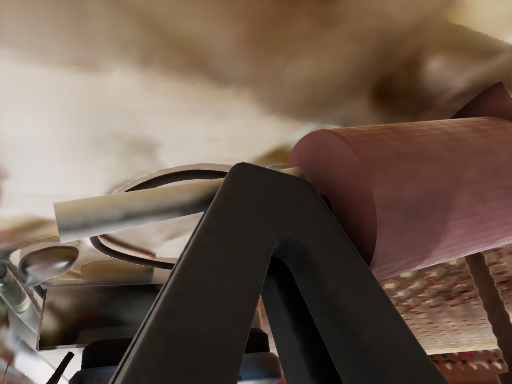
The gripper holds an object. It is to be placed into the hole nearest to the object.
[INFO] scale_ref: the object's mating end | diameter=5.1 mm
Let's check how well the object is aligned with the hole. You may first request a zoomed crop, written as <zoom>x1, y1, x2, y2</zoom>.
<zoom>100, 50, 390, 340</zoom>
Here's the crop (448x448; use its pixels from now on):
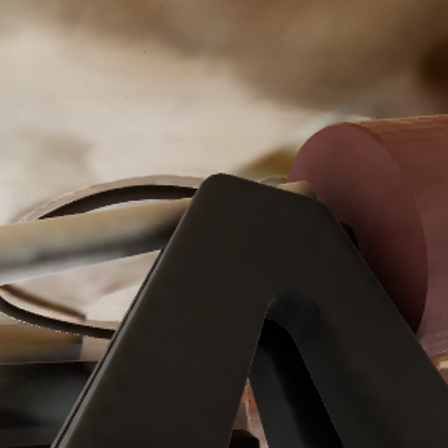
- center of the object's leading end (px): [306, 198]
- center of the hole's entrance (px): [343, 247]
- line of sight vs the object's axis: 59 deg
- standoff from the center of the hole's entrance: 2 mm
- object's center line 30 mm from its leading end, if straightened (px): [41, 234]
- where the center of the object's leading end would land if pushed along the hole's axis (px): [321, 196]
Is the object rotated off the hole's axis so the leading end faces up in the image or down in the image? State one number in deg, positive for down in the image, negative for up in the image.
-2
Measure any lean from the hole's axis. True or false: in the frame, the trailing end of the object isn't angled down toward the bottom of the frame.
False
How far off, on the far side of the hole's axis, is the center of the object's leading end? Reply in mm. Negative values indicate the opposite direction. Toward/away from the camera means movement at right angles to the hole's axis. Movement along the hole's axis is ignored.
+3
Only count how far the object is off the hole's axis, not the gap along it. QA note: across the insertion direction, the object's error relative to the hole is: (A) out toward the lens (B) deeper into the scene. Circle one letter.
B
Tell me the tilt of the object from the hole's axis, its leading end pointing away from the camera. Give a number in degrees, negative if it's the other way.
0
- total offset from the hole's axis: 7 mm
